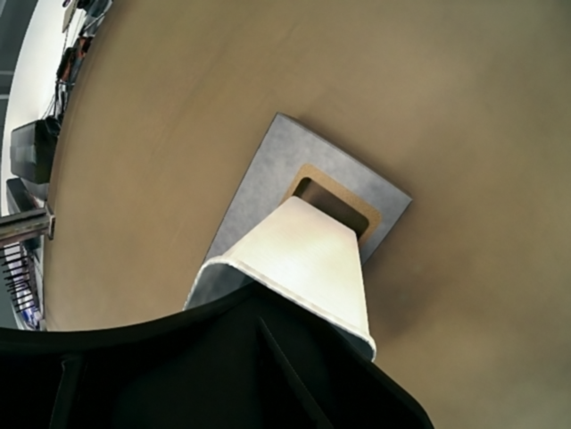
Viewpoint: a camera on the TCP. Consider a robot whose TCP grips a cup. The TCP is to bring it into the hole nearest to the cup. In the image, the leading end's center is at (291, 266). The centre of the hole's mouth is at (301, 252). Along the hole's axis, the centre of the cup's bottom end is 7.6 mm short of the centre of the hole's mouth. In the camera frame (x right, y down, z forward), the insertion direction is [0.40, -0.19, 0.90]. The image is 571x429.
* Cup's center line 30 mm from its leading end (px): (279, 292)

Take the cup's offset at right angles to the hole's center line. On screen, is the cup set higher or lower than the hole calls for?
lower

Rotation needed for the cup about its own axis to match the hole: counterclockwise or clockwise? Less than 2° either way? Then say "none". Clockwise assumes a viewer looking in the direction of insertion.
none

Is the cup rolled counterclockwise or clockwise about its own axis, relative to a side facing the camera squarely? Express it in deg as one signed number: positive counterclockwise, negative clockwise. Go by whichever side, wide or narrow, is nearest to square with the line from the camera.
-8.3

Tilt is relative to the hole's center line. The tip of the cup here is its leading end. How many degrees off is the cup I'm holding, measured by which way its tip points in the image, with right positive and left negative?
-10.7°

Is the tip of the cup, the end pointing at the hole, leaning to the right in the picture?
No
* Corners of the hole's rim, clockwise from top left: (304, 174), (372, 221), (297, 317), (244, 275)

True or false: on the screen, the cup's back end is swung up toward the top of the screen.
False

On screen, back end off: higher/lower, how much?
Lower, 5.3°
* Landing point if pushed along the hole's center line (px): (295, 262)
